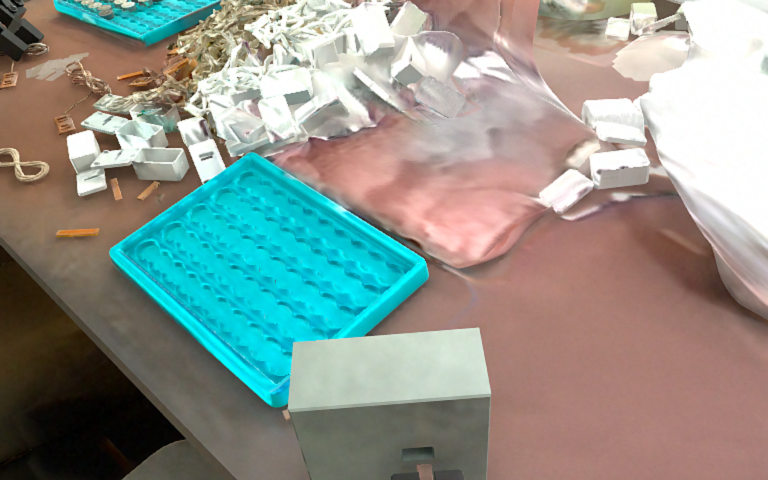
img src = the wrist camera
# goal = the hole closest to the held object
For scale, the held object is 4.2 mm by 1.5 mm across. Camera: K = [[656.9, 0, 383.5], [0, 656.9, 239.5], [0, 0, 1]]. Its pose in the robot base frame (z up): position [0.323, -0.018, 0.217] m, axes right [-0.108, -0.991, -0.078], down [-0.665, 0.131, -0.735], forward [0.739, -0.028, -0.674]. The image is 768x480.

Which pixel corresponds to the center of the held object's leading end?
(423, 465)
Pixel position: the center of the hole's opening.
(417, 453)
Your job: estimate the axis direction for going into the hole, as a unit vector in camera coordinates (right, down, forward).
[-0.04, -0.67, 0.74]
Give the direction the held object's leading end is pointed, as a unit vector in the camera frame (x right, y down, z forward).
[-0.04, -0.74, 0.67]
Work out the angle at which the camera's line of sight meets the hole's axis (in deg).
61
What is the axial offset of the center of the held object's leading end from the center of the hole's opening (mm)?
1.4
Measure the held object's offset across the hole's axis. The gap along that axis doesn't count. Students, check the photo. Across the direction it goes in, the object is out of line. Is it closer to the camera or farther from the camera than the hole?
Farther
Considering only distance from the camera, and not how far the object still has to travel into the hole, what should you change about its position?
Move it closer to the camera
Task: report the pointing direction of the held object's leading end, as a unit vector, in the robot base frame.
[0.99, -0.08, 0.09]
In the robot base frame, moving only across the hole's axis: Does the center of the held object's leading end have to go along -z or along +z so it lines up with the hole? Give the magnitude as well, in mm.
3.8 mm +z
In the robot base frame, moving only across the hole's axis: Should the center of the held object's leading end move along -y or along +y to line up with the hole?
+y
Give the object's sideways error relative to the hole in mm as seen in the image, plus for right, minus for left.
+1.5 mm
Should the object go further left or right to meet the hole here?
left
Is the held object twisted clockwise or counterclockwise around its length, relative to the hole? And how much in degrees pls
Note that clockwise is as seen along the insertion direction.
Hard to tell from this view: probably between 15° clockwise and 14° counterclockwise. I'd look again from closer, or from another side.
